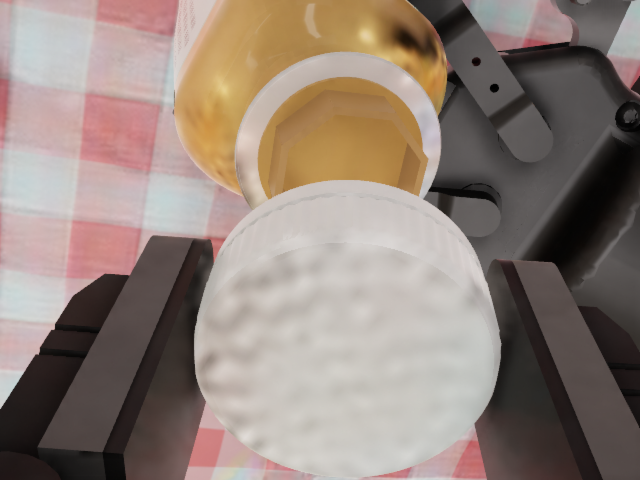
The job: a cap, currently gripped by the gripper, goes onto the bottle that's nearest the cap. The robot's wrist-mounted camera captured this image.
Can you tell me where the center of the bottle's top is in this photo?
(350, 181)
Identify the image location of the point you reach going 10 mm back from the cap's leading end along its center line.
(345, 352)
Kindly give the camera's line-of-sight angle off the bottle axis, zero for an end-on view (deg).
28°
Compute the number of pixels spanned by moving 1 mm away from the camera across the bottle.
4.7
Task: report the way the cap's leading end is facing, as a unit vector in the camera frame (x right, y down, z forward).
[0.04, -0.48, 0.88]
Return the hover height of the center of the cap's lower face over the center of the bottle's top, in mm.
45 mm
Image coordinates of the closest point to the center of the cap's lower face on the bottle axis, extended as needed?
(415, 323)
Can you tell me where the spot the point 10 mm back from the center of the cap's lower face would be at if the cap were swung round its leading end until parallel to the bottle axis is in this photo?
(362, 354)
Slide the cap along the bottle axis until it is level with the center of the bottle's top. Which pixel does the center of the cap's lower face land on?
(300, 165)
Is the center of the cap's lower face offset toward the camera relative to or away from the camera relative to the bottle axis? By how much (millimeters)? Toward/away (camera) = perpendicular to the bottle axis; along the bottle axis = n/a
Toward, 7 mm
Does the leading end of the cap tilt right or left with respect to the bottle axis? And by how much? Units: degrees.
Right, 10°
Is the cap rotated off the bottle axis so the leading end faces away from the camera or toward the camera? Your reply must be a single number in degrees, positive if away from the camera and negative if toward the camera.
5
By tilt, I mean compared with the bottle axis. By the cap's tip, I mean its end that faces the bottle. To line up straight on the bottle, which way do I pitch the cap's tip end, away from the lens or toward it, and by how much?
Toward the lens, 5°
